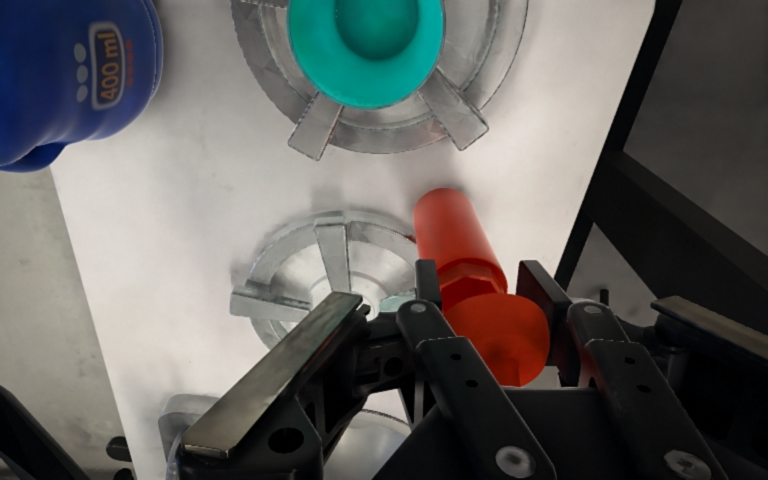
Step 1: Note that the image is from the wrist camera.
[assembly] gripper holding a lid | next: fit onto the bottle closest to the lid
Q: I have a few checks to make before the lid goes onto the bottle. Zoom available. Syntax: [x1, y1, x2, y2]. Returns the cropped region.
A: [320, 200, 580, 460]
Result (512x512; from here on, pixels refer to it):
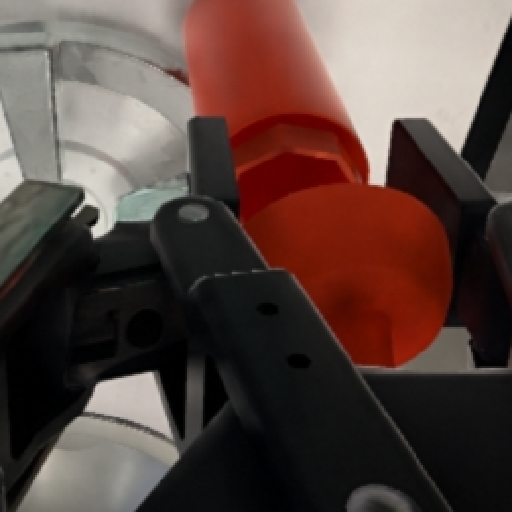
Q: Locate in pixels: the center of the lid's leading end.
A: [333, 261]
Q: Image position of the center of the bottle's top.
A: [292, 204]
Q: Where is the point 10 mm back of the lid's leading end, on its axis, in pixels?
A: [345, 312]
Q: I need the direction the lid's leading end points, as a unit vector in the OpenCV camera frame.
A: [0.01, -0.61, 0.79]
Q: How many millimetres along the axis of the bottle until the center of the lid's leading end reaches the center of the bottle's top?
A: 34.6 mm
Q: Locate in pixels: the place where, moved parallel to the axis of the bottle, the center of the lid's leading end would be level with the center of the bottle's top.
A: [303, 139]
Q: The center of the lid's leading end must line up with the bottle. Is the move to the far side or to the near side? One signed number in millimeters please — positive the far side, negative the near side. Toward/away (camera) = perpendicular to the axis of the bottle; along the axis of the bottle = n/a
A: 15.0
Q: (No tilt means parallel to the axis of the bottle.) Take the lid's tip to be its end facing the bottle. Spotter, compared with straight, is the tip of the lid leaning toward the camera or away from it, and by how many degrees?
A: Toward the camera, 8°
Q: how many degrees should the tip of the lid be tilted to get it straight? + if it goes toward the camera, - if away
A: -8°
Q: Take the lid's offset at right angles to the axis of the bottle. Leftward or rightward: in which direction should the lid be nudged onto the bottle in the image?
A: Leftward
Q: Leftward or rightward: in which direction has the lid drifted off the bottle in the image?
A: Rightward
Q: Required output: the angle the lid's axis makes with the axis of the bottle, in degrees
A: 8
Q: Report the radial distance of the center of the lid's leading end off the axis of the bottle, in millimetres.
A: 15.8
